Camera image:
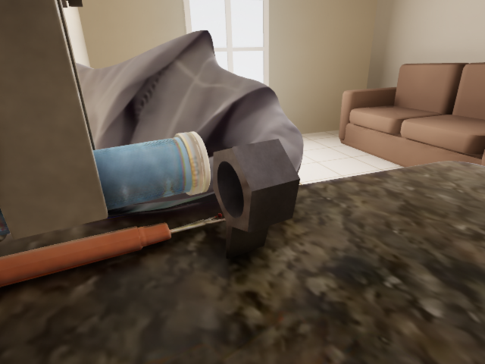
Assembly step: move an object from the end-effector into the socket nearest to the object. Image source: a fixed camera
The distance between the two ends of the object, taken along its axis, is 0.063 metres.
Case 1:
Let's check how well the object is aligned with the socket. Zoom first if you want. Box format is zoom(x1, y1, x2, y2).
zoom(40, 60, 240, 260)
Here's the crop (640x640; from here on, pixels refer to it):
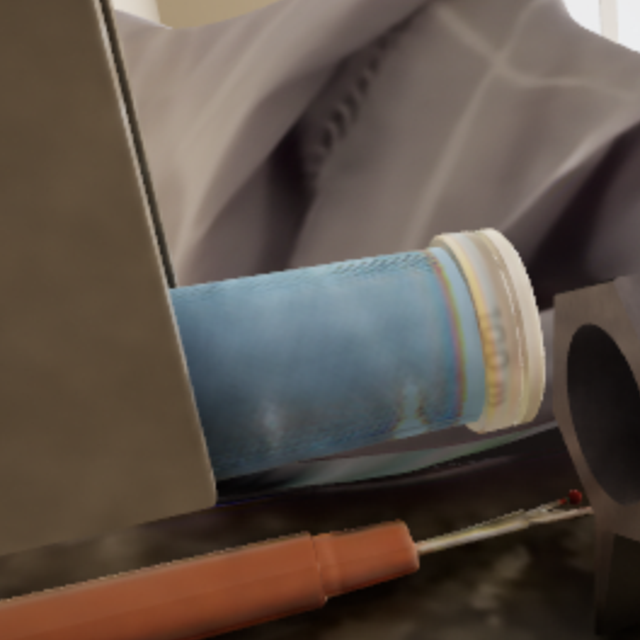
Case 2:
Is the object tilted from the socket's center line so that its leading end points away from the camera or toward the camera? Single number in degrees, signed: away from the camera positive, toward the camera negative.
-1
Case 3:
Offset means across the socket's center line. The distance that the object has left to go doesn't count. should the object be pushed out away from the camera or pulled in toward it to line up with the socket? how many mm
pushed out away from the camera, 8 mm
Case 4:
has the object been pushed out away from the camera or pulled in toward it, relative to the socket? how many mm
pulled in toward the camera, 8 mm
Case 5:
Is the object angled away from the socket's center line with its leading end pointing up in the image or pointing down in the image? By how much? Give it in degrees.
0°
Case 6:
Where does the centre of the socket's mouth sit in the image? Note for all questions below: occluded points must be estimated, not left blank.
x=605, y=415
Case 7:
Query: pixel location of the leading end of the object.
x=510, y=325
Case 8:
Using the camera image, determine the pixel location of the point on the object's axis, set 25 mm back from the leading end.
x=255, y=374
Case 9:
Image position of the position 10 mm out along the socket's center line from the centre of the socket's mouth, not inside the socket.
x=526, y=434
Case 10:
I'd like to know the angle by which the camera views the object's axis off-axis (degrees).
72°
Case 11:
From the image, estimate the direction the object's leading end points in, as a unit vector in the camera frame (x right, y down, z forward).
[0.88, -0.21, 0.43]
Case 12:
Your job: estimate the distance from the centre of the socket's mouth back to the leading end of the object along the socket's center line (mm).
12 mm
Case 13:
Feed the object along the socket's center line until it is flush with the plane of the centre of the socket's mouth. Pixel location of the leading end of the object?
x=611, y=306
